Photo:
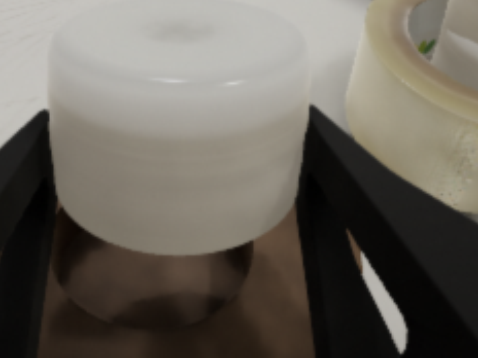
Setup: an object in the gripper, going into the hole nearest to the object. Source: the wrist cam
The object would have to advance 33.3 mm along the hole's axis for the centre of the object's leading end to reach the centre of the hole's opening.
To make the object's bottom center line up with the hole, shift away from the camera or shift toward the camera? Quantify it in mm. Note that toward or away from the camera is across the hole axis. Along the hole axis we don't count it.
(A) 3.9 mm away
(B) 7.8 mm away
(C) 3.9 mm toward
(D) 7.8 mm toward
A

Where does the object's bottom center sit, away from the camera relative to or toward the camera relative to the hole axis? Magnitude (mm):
Toward, 3.9 mm

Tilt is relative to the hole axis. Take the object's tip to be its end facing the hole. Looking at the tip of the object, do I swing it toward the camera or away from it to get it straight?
Away

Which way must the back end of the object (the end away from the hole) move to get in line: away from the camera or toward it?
Toward it
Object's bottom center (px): [176, 173]
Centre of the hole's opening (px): [150, 239]
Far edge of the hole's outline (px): [152, 165]
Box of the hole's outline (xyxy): [48, 166, 253, 329]
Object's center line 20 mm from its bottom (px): [178, 94]
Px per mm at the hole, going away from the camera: 3.0
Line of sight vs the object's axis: 55°
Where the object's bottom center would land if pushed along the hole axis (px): [173, 251]
